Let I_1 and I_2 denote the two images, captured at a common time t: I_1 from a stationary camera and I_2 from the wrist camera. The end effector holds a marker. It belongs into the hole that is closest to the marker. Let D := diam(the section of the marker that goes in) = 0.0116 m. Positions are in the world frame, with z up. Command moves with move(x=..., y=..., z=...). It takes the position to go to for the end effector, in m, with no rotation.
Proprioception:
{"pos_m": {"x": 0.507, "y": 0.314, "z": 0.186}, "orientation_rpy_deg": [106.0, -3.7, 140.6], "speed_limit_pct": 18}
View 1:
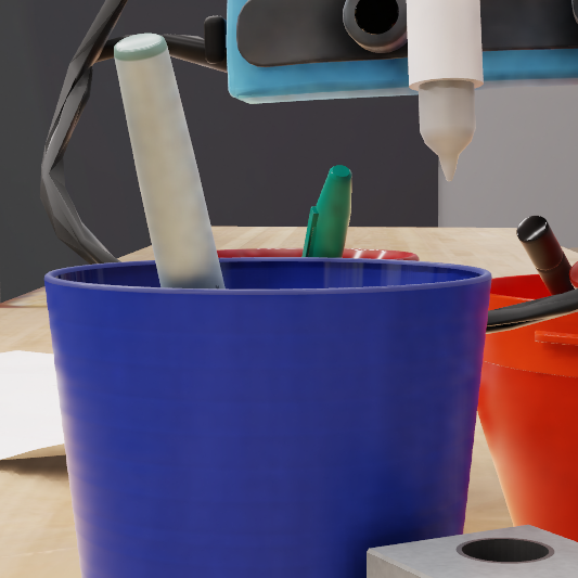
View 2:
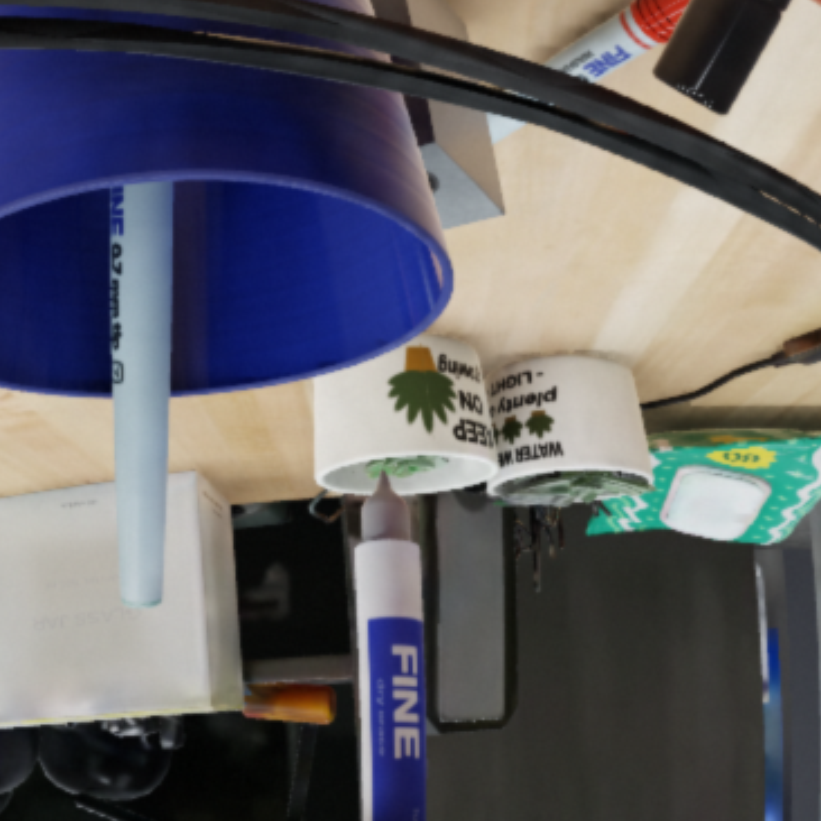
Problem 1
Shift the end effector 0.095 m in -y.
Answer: move(x=0.507, y=0.219, z=0.186)
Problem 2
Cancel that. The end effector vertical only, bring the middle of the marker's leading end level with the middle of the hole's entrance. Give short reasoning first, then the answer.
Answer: Now at {"x": 0.507, "y": 0.314, "z": 0.186}
Move by {"x": 0.000, "y": 0.000, "z": -0.059}
x: 0.507 + 0.000 = 0.507
y: 0.314 + 0.000 = 0.314
z: 0.186 - 0.059 = 0.127
=> move(x=0.507, y=0.314, z=0.127)
